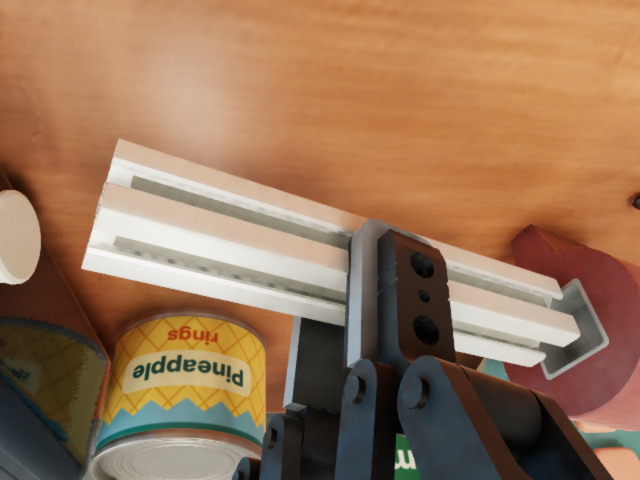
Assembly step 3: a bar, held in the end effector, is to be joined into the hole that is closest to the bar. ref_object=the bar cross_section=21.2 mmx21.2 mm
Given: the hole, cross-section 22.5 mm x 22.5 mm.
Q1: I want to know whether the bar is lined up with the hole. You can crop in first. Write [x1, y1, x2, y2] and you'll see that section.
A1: [400, 190, 640, 430]
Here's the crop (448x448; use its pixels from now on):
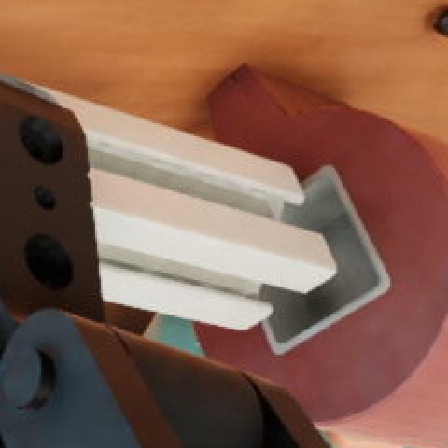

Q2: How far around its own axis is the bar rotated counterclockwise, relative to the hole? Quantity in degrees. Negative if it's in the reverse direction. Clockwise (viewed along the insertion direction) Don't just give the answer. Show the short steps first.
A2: Across its leading end, its midline runs from (243, 196) to (287, 304)
Matched to the hole, that would run from (242, 196) to (288, 303)
So it's rolled about 1° clockwise
Final answer: -1

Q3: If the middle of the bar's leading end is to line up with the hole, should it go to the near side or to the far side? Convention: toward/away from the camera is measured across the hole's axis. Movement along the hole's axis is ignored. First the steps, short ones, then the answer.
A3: Leading end at (264, 248), hole at (303, 259)
Gap along the axis ≈ 11.8 mm
Pushed straight in, it lands at (312, 262)
Its miss has a component of 10.3 px to the near side
Scale that way ≈ 4.86 px/mm
Offset = 10.3 / 4.86 = 2.1 mm
Final answer: Far side

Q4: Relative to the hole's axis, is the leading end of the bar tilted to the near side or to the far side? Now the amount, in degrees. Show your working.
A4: If it were straight, the bar would be seen about 43° from end-on
It's seen about 42° from end-on
Its tail end leans 43 - 42 = 1° to the near side, so its leading end points to the far side
Final answer: 1° to the far side

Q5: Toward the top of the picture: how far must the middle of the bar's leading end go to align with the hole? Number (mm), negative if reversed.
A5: 0.0

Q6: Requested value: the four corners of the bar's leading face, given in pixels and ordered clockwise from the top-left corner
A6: (201, 227), (289, 162), (339, 272), (240, 333)

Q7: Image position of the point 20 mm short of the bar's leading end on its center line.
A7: (176, 224)

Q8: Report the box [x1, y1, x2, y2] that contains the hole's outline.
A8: [235, 172, 383, 347]

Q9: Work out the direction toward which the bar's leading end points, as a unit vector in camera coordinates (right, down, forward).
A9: [0.88, 0.25, 0.41]

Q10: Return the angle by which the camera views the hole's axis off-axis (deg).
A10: 41

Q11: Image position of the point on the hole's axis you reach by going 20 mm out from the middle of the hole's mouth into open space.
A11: (220, 234)
